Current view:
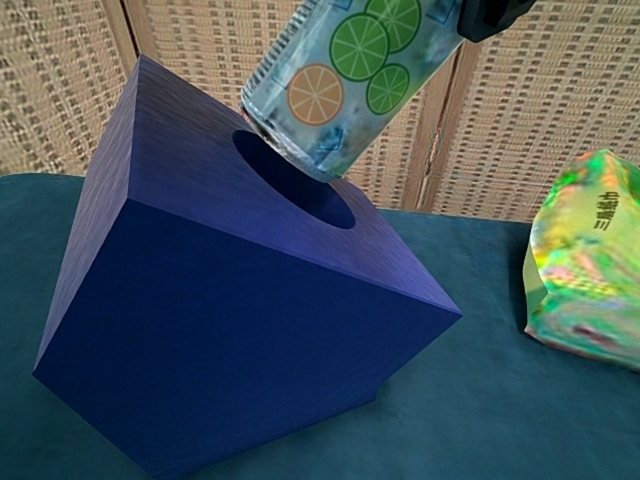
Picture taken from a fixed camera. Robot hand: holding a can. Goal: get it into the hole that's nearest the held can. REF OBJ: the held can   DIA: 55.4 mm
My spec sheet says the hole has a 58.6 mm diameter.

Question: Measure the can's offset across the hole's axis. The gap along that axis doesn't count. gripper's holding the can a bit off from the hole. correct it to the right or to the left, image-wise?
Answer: to the right

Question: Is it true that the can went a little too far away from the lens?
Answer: Yes

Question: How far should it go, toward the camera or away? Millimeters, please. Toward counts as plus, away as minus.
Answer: +20.7 mm

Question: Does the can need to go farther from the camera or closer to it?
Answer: Closer to the camera, by 20.7 mm.

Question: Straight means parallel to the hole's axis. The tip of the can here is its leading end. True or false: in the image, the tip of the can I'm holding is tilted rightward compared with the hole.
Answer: False

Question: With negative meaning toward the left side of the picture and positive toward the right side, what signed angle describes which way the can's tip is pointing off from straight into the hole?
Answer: -3°

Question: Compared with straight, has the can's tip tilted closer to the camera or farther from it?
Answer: Closer to the camera.

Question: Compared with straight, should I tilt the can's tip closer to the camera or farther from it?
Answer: Farther from the camera.

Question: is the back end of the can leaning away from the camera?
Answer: yes
